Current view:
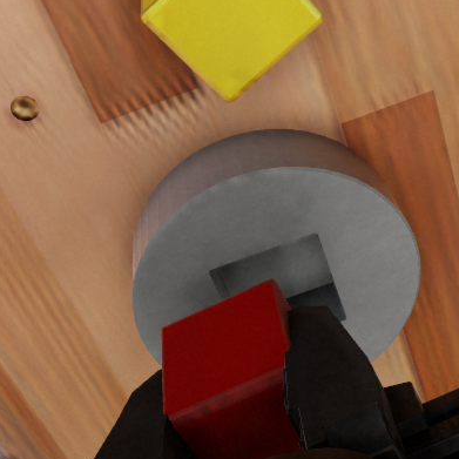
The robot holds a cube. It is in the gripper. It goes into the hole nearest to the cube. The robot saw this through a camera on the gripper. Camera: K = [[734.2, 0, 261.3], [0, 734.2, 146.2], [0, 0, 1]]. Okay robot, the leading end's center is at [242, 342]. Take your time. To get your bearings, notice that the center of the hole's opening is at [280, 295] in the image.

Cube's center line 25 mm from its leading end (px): [257, 427]
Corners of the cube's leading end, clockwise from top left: [159, 324], [272, 274], [320, 359], [216, 404]
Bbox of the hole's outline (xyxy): [208, 232, 347, 354]
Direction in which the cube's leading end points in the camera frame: [-0.14, -0.47, 0.87]
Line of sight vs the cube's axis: 43.4°
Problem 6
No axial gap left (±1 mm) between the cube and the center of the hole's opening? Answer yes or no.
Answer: No
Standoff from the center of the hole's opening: 27 mm
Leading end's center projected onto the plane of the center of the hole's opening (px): [230, 273]
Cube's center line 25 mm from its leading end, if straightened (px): [258, 426]
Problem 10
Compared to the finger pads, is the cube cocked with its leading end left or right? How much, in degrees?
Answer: Left, 0.6°
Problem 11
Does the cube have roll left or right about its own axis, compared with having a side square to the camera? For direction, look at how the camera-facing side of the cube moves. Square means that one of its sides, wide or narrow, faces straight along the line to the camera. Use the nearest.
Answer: Left
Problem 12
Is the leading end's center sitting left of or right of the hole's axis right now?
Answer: Left
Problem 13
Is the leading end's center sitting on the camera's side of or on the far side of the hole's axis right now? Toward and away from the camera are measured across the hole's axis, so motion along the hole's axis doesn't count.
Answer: Camera's side
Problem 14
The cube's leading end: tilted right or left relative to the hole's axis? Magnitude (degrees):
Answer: Right, 0.3°
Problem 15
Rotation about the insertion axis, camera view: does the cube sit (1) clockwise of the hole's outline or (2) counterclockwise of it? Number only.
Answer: 2
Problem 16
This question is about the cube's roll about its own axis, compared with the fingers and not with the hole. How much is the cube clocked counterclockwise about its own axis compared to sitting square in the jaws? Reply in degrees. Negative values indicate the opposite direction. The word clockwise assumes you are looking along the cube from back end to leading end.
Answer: -1.2
